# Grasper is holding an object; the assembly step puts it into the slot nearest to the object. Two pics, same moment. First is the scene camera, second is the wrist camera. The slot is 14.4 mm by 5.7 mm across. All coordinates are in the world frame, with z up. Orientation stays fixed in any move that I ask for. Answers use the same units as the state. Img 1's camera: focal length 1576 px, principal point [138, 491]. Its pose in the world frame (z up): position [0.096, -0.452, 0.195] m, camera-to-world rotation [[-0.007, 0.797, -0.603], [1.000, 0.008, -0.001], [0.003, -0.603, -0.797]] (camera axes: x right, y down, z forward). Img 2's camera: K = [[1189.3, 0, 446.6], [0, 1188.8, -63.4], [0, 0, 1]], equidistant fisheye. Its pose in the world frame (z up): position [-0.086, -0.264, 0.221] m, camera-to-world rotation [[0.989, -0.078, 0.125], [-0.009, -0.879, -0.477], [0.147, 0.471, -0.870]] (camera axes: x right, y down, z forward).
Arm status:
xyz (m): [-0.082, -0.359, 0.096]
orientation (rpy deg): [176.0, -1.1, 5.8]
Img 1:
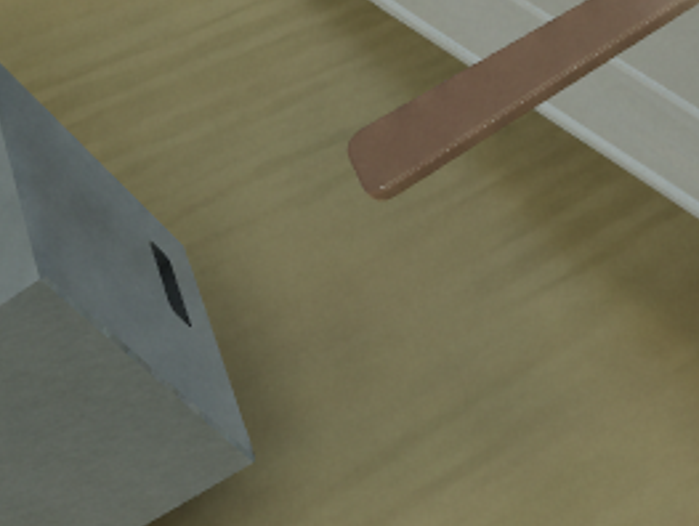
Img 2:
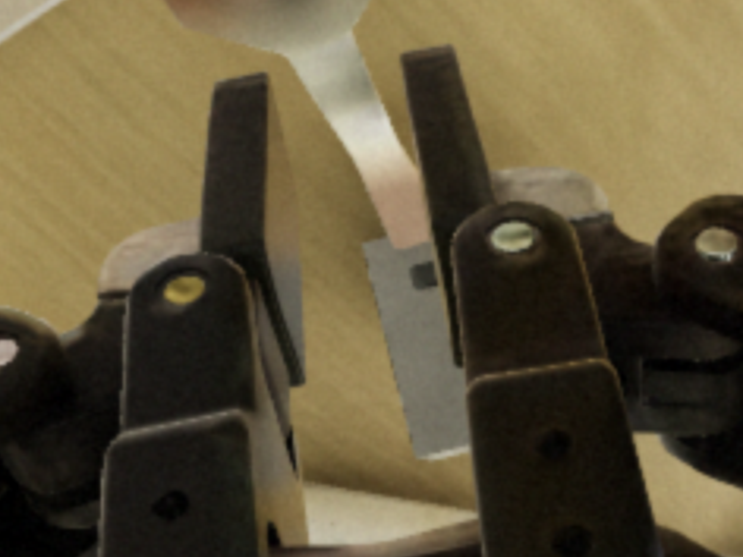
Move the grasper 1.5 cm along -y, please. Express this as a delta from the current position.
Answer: [0.000, -0.015, 0.000]
